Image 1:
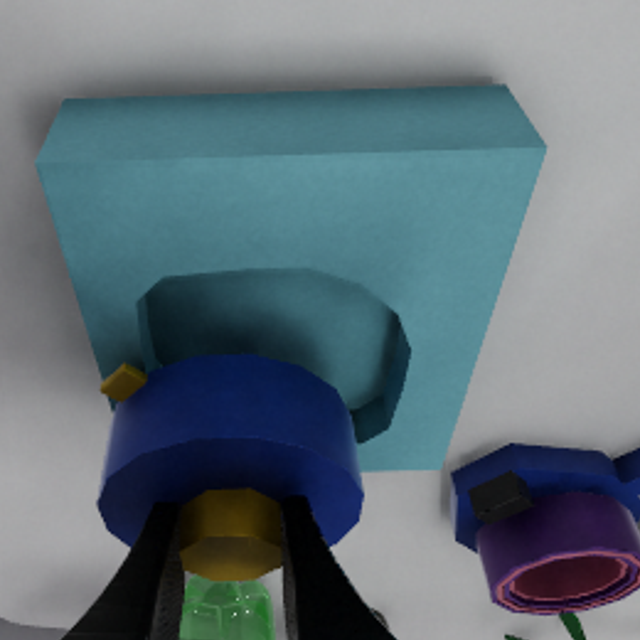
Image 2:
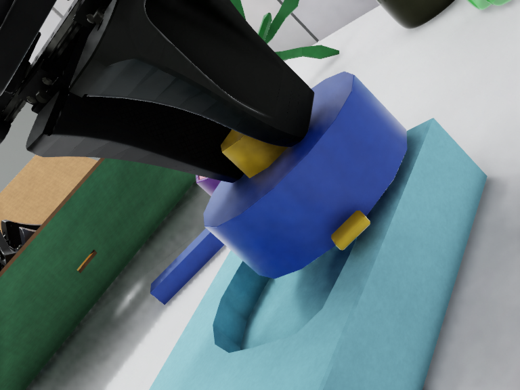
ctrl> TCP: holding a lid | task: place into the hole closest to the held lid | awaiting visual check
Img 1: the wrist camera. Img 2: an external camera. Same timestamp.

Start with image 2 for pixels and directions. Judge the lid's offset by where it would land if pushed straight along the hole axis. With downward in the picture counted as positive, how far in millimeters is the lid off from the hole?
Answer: -26.6 mm
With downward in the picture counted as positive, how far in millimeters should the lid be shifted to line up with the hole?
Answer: +26.6 mm
